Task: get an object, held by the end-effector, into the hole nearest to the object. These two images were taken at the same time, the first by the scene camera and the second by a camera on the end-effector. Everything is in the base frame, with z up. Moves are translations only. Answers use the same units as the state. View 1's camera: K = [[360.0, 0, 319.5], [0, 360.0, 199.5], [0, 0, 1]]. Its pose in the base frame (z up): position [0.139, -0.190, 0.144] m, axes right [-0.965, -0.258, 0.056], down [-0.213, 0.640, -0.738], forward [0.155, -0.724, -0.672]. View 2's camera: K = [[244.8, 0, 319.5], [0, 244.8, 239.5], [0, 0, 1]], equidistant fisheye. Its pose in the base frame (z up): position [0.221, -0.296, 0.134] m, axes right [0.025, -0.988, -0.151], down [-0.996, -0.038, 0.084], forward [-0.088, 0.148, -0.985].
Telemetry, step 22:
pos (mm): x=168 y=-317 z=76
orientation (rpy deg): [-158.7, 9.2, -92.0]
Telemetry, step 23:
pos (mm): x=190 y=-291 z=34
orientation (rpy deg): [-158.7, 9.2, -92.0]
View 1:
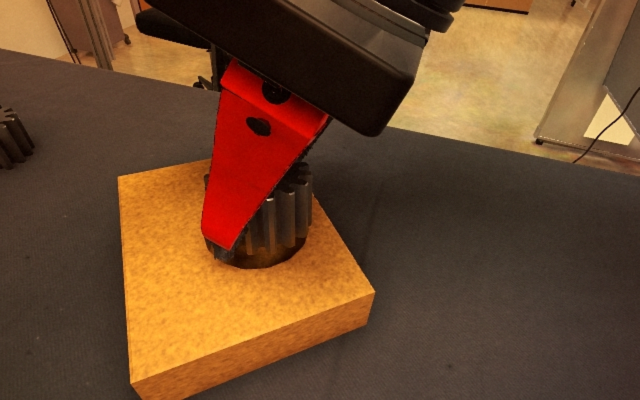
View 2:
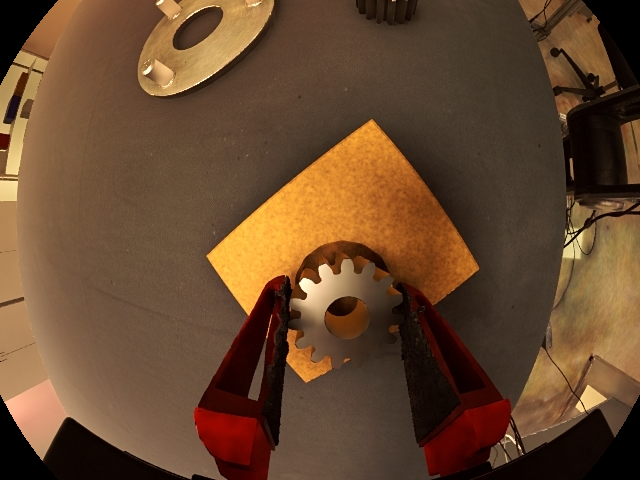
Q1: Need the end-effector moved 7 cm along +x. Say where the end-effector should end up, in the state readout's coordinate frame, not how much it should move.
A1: x=260 y=-291 z=34

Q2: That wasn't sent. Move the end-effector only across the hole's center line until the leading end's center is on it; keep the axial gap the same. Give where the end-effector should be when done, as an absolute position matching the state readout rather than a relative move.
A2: x=193 y=-292 z=34

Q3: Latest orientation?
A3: [-158.7, 9.2, -92.0]
